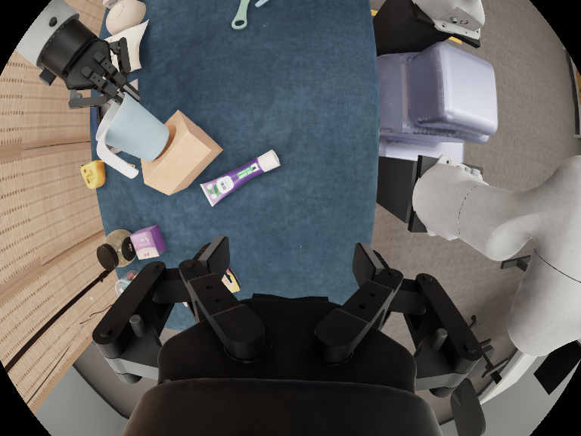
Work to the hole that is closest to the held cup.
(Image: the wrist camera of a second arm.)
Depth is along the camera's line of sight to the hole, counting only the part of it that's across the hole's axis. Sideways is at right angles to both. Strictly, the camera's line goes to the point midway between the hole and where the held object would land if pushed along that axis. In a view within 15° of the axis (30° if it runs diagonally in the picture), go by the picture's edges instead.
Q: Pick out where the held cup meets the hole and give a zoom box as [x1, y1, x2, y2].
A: [70, 90, 200, 220]
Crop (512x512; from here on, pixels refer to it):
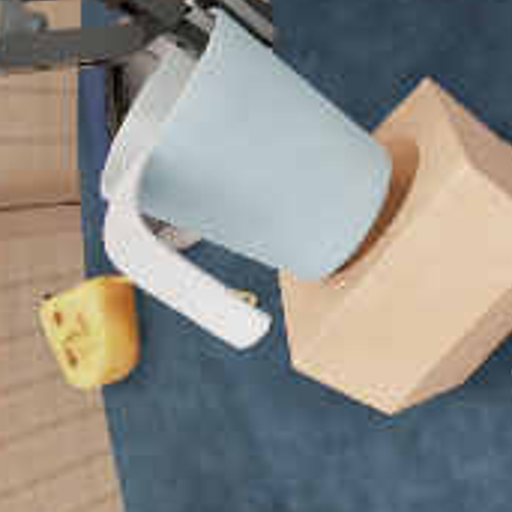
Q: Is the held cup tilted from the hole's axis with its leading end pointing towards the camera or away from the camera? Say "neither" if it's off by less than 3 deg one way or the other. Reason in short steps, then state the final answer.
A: If it were straight, the held cup would be seen about 66° from end-on
It's seen about 65° from end-on
Its tail end leans 66 - 65 = 1° towards the camera, so its leading end points away from the camera
Answer: neither
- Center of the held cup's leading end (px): (343, 213)
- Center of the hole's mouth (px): (363, 203)
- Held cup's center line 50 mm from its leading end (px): (254, 159)
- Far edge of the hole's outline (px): (339, 187)
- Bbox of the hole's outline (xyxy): [313, 135, 419, 275]
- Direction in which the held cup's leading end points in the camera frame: [0.36, 0.24, 0.90]
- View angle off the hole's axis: 65 deg
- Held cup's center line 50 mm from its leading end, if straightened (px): (256, 155)
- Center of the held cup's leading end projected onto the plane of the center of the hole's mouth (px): (357, 222)
